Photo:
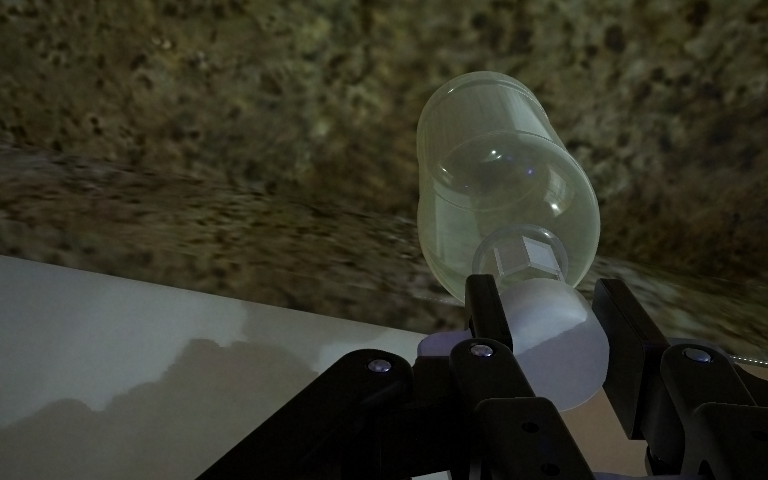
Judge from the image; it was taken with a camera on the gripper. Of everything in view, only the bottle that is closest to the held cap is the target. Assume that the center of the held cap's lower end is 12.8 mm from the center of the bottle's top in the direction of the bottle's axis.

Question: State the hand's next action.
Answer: Swing the held cap's rear end 2 deg left and 9 deg away from the camera, pivoting on its leading end. Shift the held cap 1.6 mm towards the camera. Then guide it straight on.
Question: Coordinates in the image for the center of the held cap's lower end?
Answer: (538, 329)
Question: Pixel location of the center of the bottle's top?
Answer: (528, 298)
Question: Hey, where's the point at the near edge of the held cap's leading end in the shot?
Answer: (523, 280)
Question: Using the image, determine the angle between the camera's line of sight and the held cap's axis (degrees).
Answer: 26 deg
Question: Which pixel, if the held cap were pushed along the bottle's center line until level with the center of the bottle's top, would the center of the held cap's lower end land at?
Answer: (531, 303)
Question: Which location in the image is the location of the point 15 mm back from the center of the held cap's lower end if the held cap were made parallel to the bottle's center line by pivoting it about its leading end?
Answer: (549, 364)
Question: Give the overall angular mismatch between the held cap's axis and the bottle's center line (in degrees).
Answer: 10 deg
